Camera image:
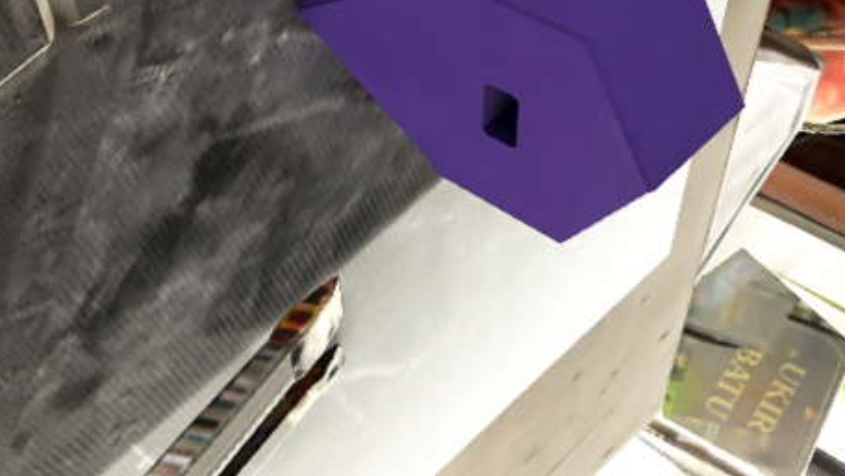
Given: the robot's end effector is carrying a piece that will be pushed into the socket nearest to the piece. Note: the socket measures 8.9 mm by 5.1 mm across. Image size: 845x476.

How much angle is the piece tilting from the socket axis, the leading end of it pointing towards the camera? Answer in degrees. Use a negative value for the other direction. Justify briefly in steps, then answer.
If it were straight, the piece would be seen about 67° from end-on
It's seen about 61° from end-on
Its back end leans 67 - 61 = 6° closer to the camera, so its leading end points farther from the camera
=> -6

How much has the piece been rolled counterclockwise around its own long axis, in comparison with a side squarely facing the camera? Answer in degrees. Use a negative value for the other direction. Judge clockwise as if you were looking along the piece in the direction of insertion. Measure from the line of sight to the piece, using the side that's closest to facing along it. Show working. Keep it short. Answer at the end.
Across its leading end, its midline runs from (333, 291) to (345, 296)
Square to the camera, that would run from (334, 289) to (345, 298)
So it's rolled about 29° counterclockwise
=> +29

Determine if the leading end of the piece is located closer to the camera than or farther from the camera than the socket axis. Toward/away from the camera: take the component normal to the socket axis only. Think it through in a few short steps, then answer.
Leading end at (339, 293), socket at (500, 116)
Gap along the axis ≈ 32.6 mm
Pushed straight in, it lands at (530, 123)
Its miss has a component of 16.9 px closer to the camera
Scale that way ≈ 4.92 px/mm
Offset = 16.9 / 4.92 = 3.4 mm
=> Closer

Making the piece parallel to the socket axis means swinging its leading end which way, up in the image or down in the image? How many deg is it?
Down, 6°

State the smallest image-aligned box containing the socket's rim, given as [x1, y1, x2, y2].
[482, 81, 519, 150]

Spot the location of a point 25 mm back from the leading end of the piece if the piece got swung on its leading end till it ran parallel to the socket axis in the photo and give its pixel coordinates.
(182, 433)
